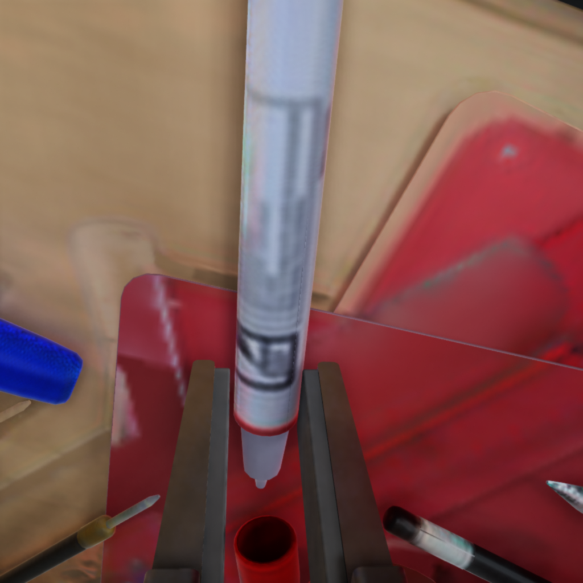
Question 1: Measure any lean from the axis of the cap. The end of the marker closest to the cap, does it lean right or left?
It leans left.

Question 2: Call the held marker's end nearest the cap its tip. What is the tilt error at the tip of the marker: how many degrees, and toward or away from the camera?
5.6° away from the camera

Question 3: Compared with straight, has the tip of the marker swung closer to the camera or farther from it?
farther

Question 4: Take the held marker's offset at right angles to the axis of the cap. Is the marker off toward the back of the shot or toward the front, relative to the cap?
Toward the back
